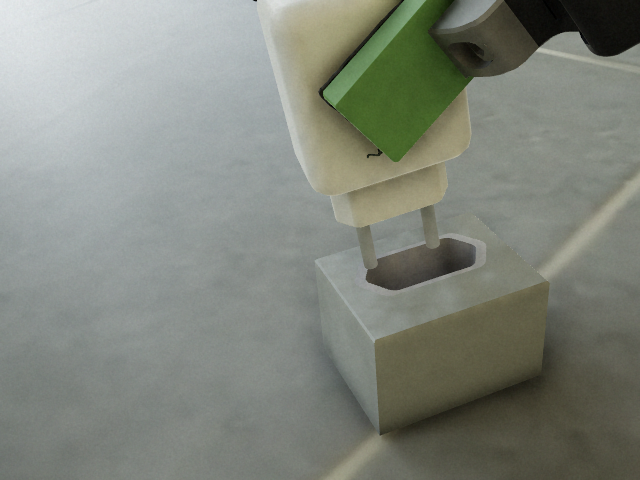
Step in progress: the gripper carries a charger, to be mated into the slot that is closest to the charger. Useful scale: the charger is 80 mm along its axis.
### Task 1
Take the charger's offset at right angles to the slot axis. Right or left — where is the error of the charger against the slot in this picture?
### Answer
Left
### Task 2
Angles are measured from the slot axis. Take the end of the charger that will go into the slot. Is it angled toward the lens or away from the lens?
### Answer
Away from the lens
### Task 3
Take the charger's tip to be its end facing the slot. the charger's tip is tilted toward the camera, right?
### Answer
no
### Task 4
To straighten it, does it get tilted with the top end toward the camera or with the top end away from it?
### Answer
Top away
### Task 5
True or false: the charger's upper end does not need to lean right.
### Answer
false
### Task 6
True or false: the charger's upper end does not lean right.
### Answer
true
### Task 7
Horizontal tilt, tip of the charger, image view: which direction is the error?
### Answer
Right
